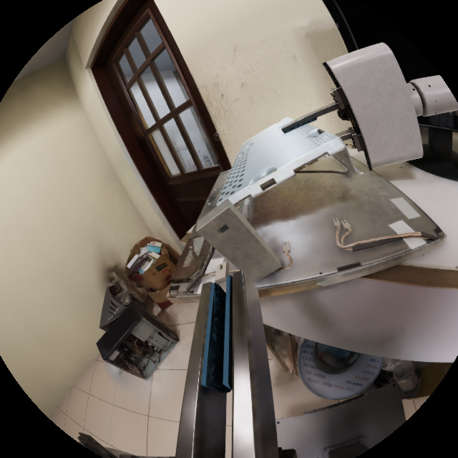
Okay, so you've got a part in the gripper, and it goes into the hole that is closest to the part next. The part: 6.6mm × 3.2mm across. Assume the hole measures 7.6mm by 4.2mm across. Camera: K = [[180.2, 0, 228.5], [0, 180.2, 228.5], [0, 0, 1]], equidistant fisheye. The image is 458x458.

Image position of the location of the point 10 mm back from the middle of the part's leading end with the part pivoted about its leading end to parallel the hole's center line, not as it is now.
(224, 278)
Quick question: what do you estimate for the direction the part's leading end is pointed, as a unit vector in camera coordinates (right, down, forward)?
[0.05, -0.44, 0.90]
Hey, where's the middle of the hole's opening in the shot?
(223, 229)
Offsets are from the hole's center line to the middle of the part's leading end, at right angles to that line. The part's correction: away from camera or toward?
Toward the camera.
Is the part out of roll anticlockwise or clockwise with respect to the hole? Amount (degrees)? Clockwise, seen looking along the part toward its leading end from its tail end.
Unclear from this view: probably between 25° clockwise and 3° anticlockwise. I'd look again from closer, or from another side.
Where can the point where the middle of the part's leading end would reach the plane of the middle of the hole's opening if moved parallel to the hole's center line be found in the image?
(221, 235)
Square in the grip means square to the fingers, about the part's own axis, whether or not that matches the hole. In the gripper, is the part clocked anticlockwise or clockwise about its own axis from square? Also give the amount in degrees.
Unclear from this view: probably between 1° clockwise and 27° anticlockwise. I'd look again from closer, or from another side.
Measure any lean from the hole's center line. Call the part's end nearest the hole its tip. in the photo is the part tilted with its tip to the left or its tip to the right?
right
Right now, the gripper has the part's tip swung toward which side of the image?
Right
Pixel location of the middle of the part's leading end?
(223, 264)
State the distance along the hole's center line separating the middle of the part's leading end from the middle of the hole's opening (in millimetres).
28.0 mm
